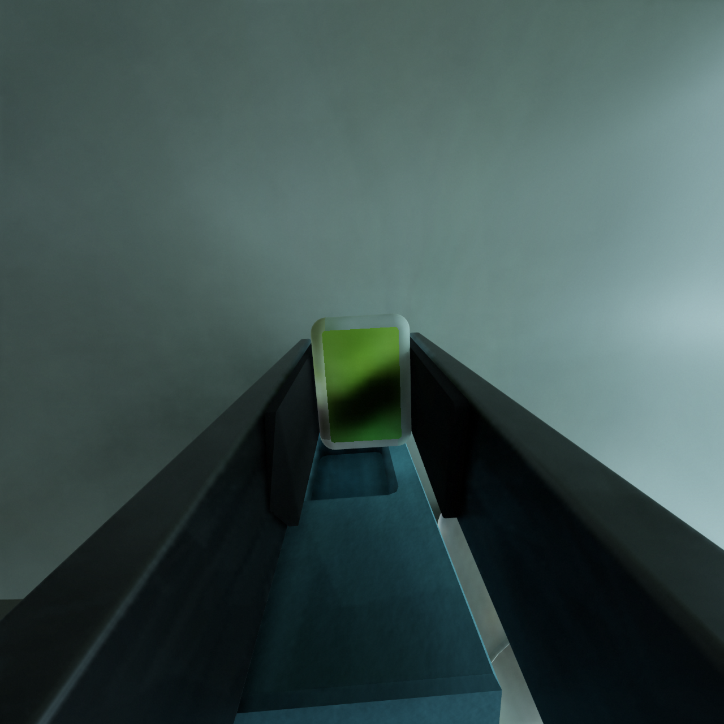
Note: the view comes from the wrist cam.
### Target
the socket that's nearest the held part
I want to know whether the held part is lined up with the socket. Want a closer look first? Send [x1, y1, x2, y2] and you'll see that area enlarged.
[250, 250, 550, 550]
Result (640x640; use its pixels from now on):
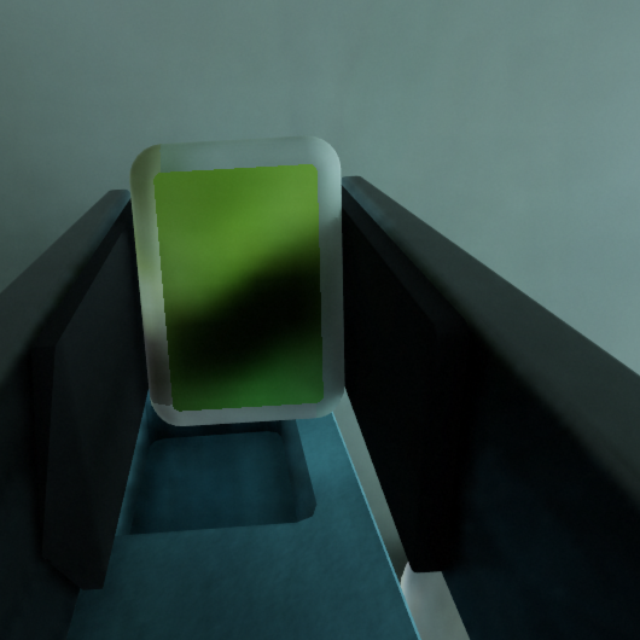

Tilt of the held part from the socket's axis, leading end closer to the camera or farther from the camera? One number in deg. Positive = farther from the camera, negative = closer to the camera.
-1.2

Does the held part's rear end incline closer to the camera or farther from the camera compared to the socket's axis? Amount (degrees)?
farther, 1.2°

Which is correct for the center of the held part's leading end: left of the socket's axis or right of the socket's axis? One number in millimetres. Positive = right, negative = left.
9

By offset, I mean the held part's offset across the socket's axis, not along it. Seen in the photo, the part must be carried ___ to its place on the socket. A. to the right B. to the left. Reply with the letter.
B

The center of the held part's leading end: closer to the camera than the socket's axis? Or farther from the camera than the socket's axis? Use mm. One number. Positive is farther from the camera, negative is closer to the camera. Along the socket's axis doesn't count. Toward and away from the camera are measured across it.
4

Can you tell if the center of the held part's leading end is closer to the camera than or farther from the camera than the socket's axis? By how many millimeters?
farther, 4 mm

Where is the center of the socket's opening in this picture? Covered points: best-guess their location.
(205, 410)

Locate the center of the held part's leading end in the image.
(244, 352)

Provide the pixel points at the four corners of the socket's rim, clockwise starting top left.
(142, 350), (276, 341), (320, 520), (72, 538)

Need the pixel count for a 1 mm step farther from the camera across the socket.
2.6

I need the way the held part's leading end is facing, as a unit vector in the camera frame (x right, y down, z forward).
[0.06, 0.98, 0.18]

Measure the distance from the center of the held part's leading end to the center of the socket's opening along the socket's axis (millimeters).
10 mm

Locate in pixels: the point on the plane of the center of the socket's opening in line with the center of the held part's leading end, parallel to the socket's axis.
(246, 395)
